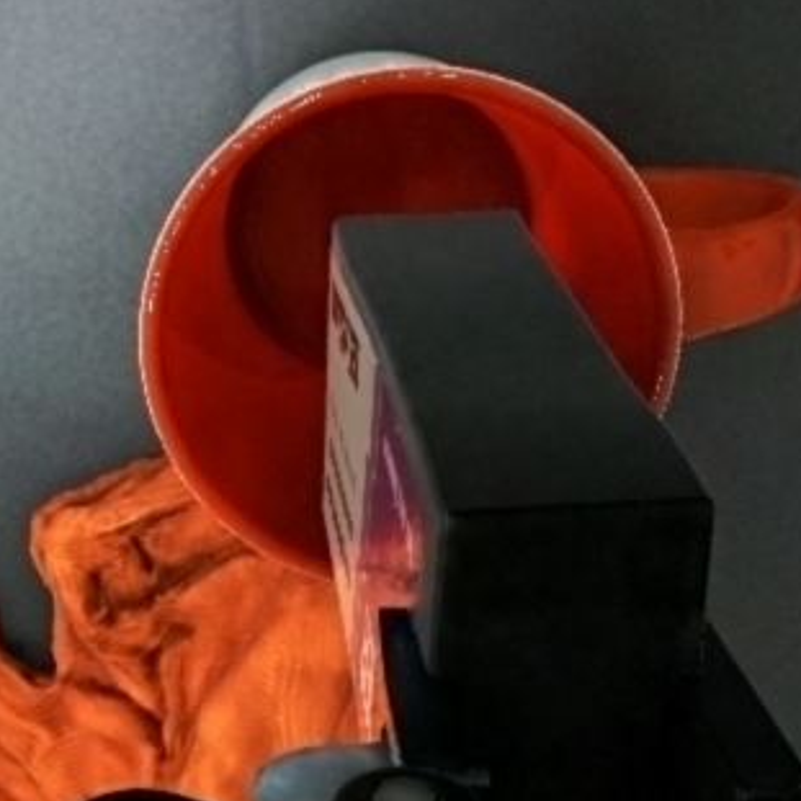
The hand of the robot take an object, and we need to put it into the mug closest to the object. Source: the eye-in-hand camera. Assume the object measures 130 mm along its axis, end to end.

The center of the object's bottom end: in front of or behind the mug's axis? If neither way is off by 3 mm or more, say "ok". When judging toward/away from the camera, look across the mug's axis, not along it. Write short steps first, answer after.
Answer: Leading end at [414, 368], mug at [407, 347]
Gap along the axis ≈ 0.6 mm
Pushed straight in, it lands at [414, 367]
Its miss has a component of 21.4 px away from the viewer
Scale that way ≈ 5.73 px/mm
Offset = 21.4 / 5.73 = 3.7 mm
Final answer: Behind

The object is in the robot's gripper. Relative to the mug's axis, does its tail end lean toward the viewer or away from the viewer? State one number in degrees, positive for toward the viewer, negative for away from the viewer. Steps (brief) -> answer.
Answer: If it were straight, the object would be seen about 17° from end-on
It's seen about 18° from end-on
Its tail end leans 18 - 17 = 1° away from the viewer, so its leading end points toward the viewer
Final answer: -1

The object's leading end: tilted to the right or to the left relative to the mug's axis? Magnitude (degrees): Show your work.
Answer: Leading end at [414, 368]
50 mm back along its center line: [453, 473]
If it were straight, that would be at [441, 470]
The difference has a component of 10.8 px to the right
At about 7.25 px/mm, that's 10.8 / 7.25 = 1.5 mm
Its tail end leans asin(1.5 / 50) = 2° that way, so its leading end points to the left
Final answer: 2° left

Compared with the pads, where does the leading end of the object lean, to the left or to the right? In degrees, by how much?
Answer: 2° left
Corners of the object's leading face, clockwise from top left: [333, 206], [516, 209], [488, 519], [319, 516]
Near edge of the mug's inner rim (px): [341, 99]
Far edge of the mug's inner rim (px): [467, 569]
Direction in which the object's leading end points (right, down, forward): [0.01, -0.40, 0.92]
